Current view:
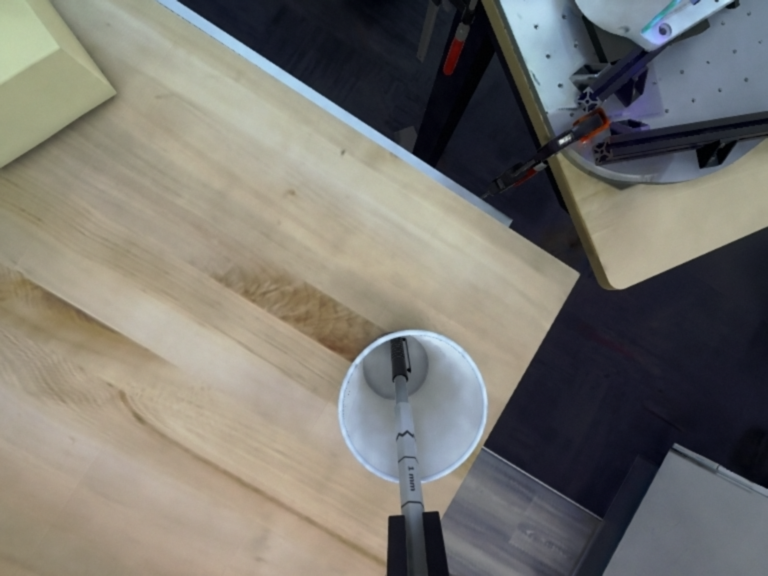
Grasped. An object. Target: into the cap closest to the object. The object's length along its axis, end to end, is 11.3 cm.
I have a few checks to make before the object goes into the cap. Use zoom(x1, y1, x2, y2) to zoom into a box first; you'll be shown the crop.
zoom(350, 330, 450, 430)
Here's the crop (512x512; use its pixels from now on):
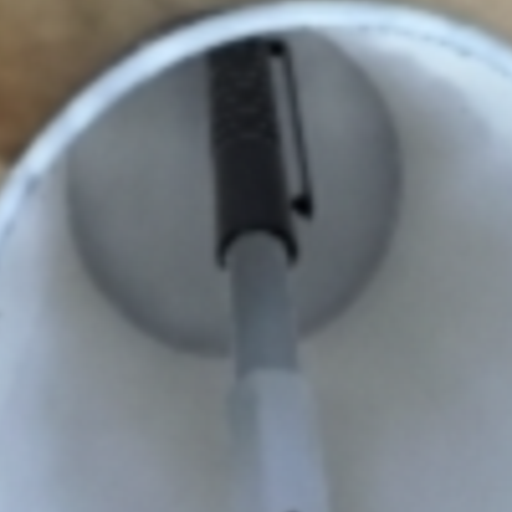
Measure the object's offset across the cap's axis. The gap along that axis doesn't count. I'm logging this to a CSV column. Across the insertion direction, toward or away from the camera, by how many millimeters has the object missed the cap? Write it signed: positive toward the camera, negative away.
2.9
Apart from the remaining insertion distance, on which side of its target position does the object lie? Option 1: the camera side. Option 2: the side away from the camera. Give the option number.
1
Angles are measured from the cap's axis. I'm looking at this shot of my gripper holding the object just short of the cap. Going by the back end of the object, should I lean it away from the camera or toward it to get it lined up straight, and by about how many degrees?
Away from the camera, 7°
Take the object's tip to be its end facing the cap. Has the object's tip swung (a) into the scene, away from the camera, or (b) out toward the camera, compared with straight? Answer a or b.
a
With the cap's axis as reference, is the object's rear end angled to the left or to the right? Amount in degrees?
0°
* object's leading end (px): [256, 255]
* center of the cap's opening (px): [257, 255]
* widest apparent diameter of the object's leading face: 61 px
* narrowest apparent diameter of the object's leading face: 47 px
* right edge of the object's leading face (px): [286, 253]
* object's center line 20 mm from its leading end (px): [266, 359]
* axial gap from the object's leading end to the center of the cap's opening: 2.6 mm
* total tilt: 7°
